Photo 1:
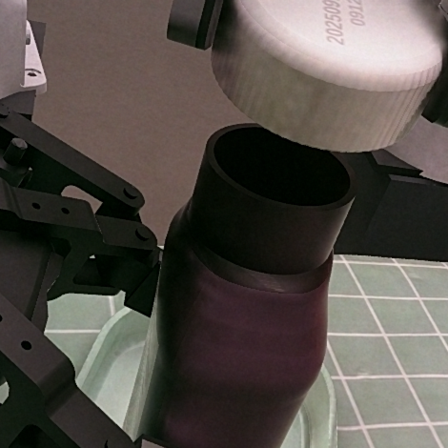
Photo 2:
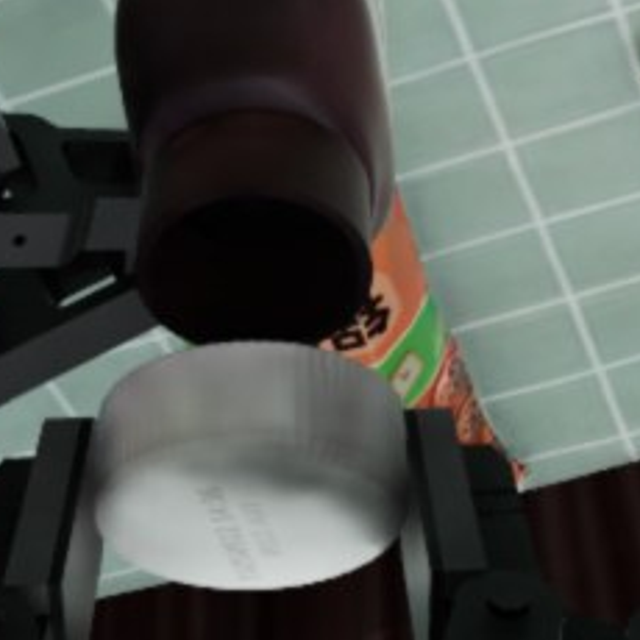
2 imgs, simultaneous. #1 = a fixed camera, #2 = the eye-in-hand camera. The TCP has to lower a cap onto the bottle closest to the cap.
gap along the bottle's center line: 22 mm
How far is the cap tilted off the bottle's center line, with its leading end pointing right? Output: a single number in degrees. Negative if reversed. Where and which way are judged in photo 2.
-1
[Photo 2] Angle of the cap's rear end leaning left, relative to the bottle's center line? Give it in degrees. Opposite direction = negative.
-1
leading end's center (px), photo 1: (315, 78)
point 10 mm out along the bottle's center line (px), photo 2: (252, 326)
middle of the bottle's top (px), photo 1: (282, 162)
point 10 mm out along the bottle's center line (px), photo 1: (297, 122)
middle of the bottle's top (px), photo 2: (253, 275)
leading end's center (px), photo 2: (252, 418)
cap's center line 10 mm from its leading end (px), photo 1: (333, 32)
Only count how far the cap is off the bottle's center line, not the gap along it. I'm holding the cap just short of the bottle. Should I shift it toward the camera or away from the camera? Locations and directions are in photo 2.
I should shift it toward the camera.
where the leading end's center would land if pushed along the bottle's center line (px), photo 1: (281, 174)
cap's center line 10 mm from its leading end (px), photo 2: (252, 486)
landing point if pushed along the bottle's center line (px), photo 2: (255, 301)
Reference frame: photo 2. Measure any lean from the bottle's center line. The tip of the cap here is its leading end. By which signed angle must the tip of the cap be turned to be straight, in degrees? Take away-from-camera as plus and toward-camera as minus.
+12°
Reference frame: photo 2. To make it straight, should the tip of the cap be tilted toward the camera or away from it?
The tip should be tilted 12° away from the camera.
